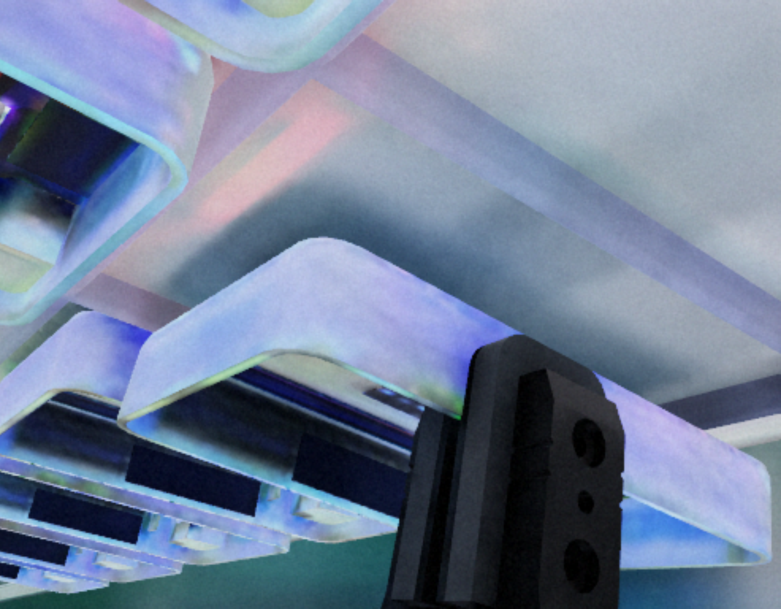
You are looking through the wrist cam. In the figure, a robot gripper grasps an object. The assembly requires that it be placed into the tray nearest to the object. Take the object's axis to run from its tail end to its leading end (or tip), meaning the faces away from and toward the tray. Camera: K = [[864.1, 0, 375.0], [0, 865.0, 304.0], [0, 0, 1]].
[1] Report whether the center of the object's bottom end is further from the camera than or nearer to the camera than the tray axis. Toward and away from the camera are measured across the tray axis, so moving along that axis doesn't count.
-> further
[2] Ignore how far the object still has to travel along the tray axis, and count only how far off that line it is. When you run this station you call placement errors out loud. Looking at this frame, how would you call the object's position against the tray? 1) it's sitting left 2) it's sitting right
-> 2
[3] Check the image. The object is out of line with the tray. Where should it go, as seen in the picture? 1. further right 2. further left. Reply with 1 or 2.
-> 2
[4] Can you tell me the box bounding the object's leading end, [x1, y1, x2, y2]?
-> [141, 218, 779, 497]
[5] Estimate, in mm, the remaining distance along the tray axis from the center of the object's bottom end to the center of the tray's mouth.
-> 6.7 mm
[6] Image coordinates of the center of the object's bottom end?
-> (458, 399)
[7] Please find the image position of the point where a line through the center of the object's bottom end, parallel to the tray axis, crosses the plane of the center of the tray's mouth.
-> (460, 367)
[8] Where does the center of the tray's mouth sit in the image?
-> (457, 345)
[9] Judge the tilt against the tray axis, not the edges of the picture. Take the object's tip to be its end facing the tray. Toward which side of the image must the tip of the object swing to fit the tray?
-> Left
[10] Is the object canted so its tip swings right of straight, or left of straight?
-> Right
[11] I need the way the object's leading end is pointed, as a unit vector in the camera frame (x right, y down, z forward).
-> [0.18, -0.88, 0.44]
